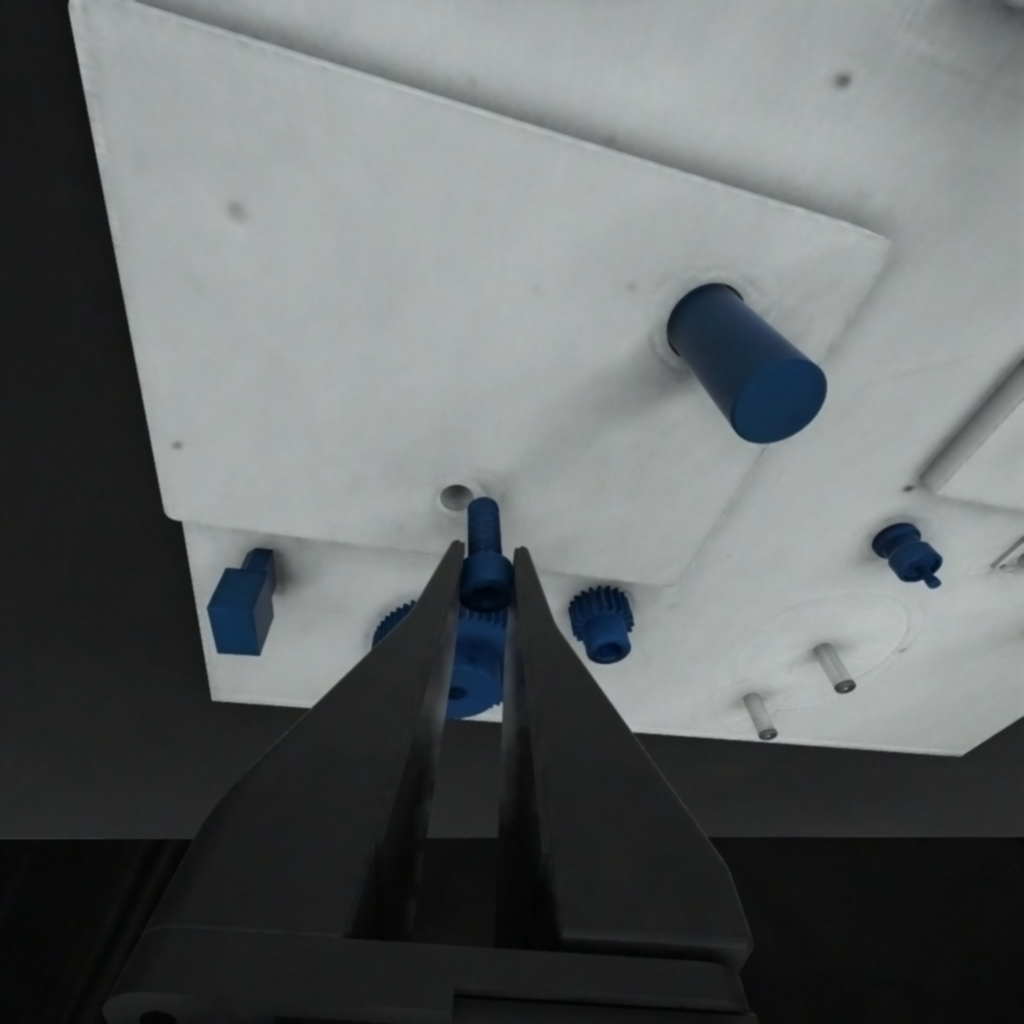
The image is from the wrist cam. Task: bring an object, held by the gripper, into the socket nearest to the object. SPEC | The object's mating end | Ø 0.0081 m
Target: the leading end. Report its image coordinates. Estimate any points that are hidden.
(483, 508)
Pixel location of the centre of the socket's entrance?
(457, 498)
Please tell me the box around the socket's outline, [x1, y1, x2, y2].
[440, 485, 473, 511]
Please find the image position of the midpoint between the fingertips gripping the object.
(490, 565)
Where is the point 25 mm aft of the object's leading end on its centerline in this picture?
(486, 585)
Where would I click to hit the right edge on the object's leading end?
(499, 508)
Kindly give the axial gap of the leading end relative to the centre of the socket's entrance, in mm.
6.8 mm
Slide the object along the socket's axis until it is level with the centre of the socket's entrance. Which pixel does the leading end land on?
(482, 492)
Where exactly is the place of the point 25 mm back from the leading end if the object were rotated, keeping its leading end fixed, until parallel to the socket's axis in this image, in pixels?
(485, 579)
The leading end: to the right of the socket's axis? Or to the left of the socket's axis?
right
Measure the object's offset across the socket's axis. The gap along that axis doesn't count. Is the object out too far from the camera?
No
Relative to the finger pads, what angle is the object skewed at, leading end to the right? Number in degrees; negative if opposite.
-6.0
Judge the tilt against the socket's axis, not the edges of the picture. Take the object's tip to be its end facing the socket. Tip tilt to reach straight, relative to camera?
4.4° away from the camera.
